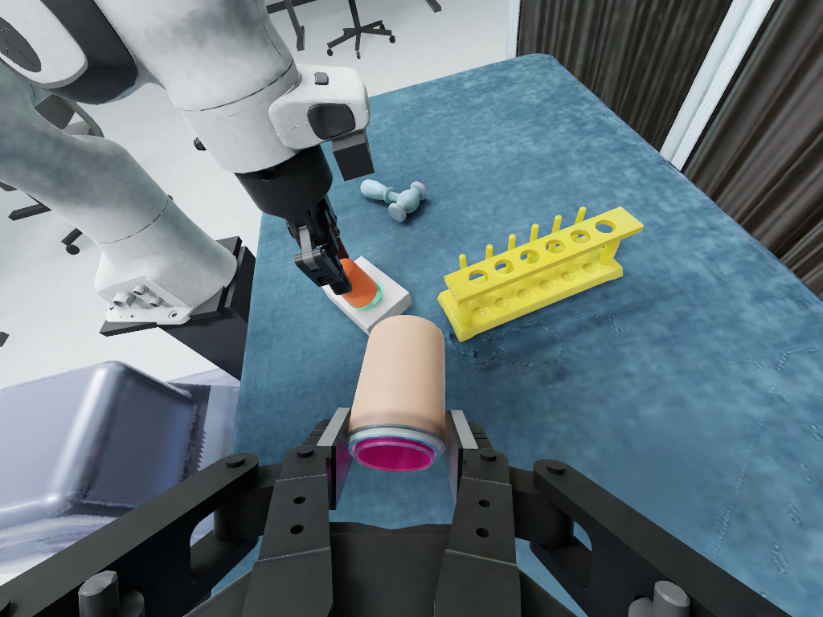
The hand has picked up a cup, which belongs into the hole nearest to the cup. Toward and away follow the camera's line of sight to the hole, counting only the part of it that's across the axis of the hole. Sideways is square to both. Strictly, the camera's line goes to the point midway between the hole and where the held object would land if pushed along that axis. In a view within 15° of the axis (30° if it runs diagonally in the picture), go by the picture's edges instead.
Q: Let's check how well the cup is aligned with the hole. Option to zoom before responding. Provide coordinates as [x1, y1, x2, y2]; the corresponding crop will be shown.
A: [320, 240, 420, 340]
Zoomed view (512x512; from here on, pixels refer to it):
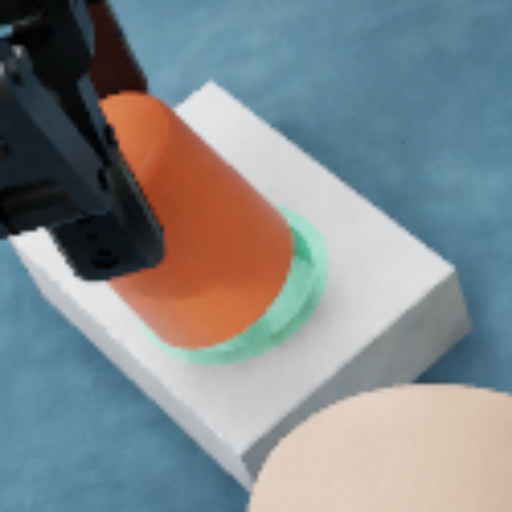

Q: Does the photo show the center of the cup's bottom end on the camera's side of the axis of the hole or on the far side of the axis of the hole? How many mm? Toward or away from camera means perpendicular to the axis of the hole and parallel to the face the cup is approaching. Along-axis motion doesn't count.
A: Camera's side, 10.4 mm

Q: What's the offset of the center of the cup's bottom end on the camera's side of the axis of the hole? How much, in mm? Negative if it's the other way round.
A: +10.4

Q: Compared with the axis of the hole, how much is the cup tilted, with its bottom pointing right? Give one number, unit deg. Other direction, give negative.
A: +14

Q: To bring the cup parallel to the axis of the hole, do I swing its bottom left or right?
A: Left

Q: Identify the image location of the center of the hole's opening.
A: (231, 280)

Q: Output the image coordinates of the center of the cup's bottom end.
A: (217, 273)

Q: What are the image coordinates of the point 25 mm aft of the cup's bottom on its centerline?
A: (165, 221)

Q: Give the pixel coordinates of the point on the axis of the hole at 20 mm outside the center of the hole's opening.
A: (210, 235)

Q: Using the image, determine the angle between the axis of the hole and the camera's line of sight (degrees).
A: 41°

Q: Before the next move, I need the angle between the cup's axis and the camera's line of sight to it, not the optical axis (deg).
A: 47°

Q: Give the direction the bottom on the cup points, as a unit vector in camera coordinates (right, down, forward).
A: [0.41, 0.48, 0.77]

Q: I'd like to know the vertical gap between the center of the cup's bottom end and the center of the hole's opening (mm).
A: 17.1 mm

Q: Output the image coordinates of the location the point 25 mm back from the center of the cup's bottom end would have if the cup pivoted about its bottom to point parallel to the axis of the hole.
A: (189, 212)

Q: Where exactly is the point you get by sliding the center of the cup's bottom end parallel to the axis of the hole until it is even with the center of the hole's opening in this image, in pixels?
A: (236, 311)
